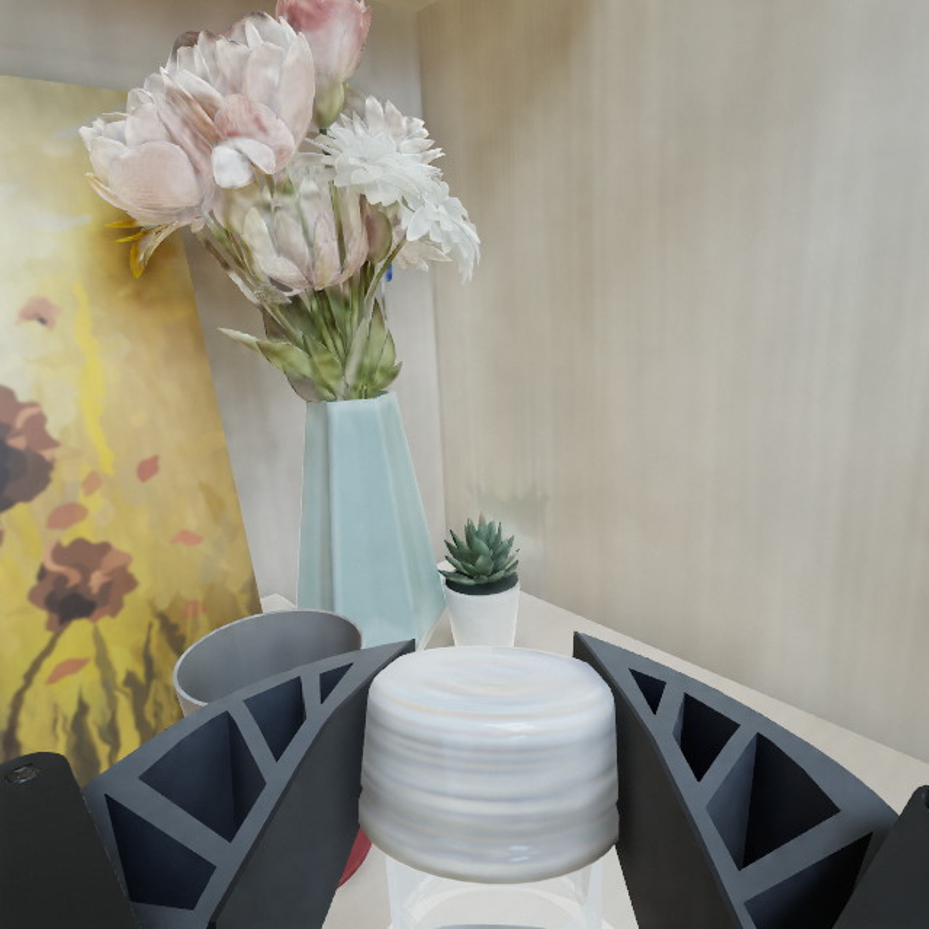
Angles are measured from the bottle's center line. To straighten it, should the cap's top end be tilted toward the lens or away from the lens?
Toward the lens, 16 degrees.
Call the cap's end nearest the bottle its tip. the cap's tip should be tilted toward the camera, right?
no
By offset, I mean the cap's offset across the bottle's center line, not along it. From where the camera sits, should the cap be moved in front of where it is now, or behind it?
behind
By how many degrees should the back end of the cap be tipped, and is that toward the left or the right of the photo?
4°, toward the left.
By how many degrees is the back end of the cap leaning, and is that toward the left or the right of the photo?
4°, toward the right.
